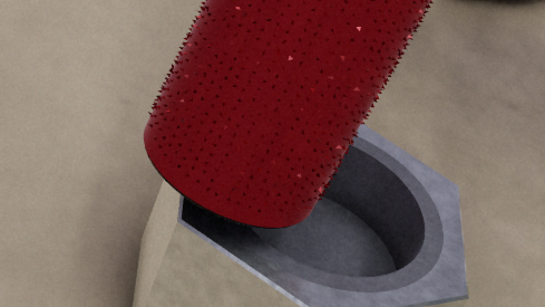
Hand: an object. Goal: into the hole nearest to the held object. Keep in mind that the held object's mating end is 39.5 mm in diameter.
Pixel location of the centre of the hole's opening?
(327, 201)
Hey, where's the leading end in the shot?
(228, 170)
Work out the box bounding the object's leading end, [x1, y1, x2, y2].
[141, 112, 311, 231]
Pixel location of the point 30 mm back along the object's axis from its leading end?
(290, 51)
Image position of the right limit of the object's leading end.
(310, 212)
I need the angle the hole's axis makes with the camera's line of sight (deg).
53°
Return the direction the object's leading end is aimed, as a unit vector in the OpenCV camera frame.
[-0.44, 0.76, 0.47]
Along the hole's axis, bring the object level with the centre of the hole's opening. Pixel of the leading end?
(218, 193)
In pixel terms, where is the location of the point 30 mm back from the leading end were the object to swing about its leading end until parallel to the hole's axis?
(274, 55)
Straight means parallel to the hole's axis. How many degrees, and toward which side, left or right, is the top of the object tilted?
4 degrees, right
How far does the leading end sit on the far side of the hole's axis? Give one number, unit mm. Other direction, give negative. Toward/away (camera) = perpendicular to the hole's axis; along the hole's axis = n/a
-12.2
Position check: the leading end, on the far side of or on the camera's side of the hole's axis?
Camera's side
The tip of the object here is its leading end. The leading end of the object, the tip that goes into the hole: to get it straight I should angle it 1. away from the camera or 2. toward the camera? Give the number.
1
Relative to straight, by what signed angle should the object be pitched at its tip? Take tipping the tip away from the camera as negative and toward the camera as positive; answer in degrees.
-8°
